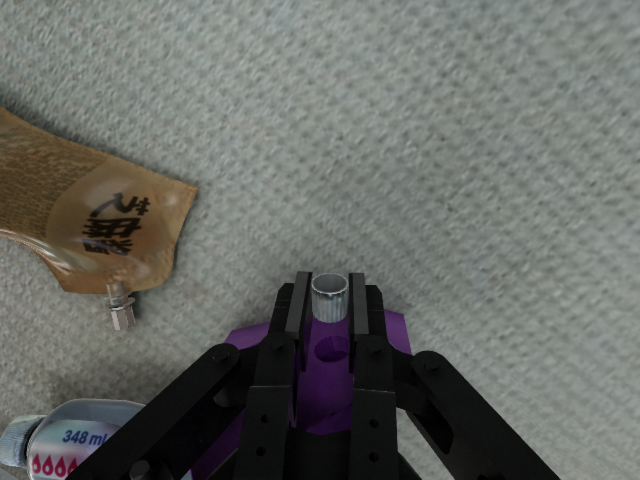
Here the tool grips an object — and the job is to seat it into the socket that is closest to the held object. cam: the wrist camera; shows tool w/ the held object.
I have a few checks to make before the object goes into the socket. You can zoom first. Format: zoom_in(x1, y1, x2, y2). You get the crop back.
zoom_in(280, 280, 420, 420)
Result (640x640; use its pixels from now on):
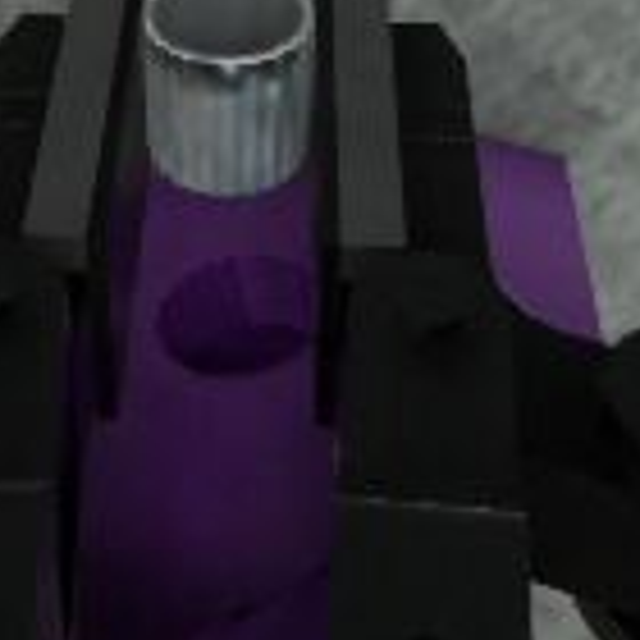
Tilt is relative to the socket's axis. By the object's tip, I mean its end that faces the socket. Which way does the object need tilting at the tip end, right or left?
Right
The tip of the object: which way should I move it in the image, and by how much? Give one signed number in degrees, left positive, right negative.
-10°
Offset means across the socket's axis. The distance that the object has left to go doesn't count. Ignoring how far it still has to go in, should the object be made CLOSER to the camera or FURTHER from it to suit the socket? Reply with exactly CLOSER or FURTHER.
CLOSER
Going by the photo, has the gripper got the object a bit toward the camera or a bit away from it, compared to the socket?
A bit away from the camera, 4.3 mm.
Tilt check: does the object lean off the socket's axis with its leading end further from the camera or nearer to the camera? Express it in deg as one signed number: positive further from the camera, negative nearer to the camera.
+2
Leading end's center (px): (228, 149)
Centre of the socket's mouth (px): (240, 312)
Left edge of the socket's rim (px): (156, 332)
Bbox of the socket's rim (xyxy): [155, 253, 325, 376]
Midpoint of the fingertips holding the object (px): (229, 84)
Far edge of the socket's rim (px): (228, 256)
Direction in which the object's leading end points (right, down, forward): [0.02, 0.88, 0.47]
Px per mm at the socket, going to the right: 10.3
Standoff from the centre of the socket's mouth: 16.1 mm
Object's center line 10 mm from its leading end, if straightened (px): (209, 65)
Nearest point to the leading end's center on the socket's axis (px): (210, 183)
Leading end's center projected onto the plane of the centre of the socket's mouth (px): (256, 278)
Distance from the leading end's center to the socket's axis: 4.9 mm
